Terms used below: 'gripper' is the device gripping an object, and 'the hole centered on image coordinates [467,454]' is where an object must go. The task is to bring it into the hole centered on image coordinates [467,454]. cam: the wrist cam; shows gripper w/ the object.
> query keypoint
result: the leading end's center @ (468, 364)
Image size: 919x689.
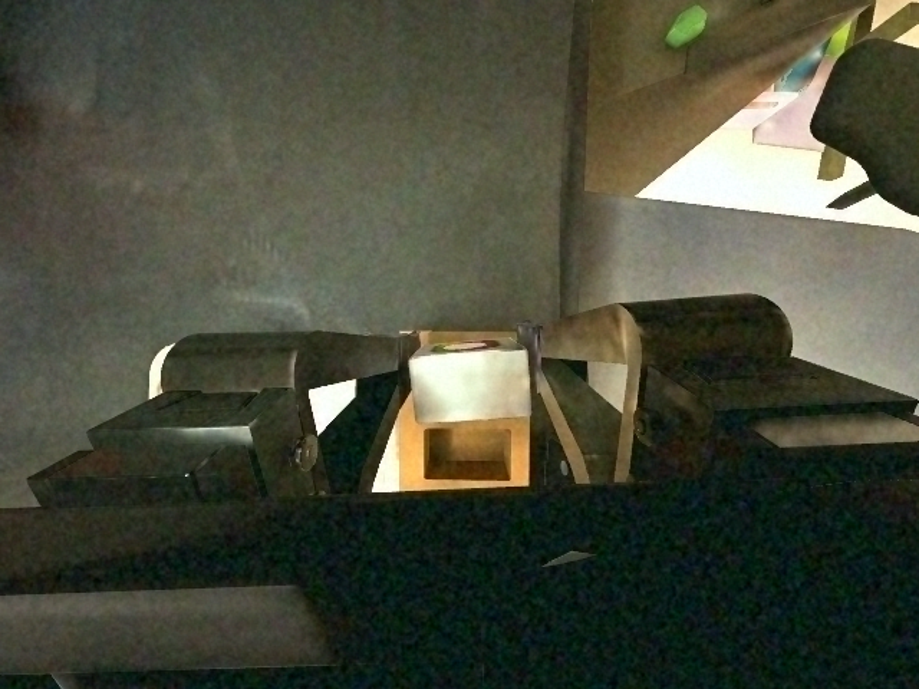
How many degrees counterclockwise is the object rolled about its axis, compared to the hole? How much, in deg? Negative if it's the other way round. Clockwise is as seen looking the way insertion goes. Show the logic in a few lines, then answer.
Across its leading end, its midline runs from (424, 368) to (512, 361)
Matched to the hole, that would run from (424, 364) to (512, 365)
So it's rolled about 5° counterclockwise
=> +5

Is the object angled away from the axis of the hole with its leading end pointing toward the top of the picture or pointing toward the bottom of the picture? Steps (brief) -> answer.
Leading end at (468, 364)
30 mm back along its center line: (468, 382)
If it were straight, that would be at (469, 373)
The difference has a component of 9.0 px toward the bottom of the picture
At about 3.05 px/mm, that's 9.0 / 3.05 = 3.0 mm
Its tail end leans asin(3.0 / 30) = 6° that way, so its leading end points toward the top of the picture
=> up

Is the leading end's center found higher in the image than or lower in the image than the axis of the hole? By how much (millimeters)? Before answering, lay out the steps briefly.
Leading end at (468, 364), hole at (467, 454)
Gap along the axis ≈ 9.6 mm
Pushed straight in, it lands at (467, 362)
Its miss has a component of 91.5 px toward the top of the picture
Scale that way ≈ 2.16 px/mm
Offset = 91.5 / 2.16 = 42.4 mm
=> higher, 42.4 mm
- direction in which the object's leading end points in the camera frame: [0.02, -0.13, 0.99]
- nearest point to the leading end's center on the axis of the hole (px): (467, 463)
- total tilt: 6°
